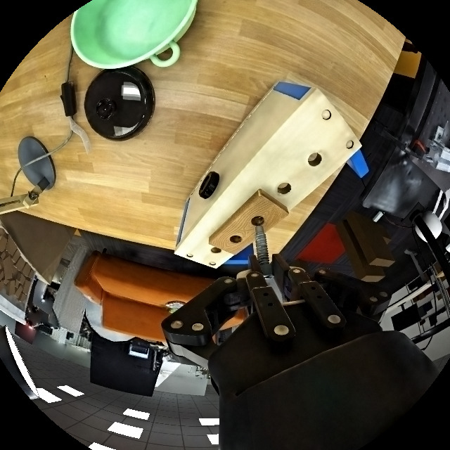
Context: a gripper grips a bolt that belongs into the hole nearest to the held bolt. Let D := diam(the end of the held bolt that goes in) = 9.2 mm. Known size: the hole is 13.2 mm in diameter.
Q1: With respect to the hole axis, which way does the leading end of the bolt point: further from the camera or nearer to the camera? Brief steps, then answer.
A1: If it were straight, the bolt would be seen about 49° from end-on
It's seen about 62° from end-on
Its rear end leans 62 - 49 = 13° further from the camera, so its leading end points nearer to the camera
So: Nearer
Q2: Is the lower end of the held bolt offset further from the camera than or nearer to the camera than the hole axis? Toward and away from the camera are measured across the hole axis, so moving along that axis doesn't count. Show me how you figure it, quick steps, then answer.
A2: Leading end at (259, 227), hole at (257, 221)
Gap along the axis ≈ 2.5 mm
Pushed straight in, it lands at (258, 225)
Its miss has a component of 4.5 px further from the camera
Scale that way ≈ 0.67 px/mm
Offset = 4.5 / 0.67 = 6.7 mm
So: Further
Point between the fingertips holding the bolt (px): (263, 264)
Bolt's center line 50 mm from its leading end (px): (265, 275)
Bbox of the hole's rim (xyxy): [251, 216, 264, 225]
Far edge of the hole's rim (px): (258, 225)
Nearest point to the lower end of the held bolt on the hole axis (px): (258, 222)
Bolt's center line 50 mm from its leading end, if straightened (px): (265, 270)
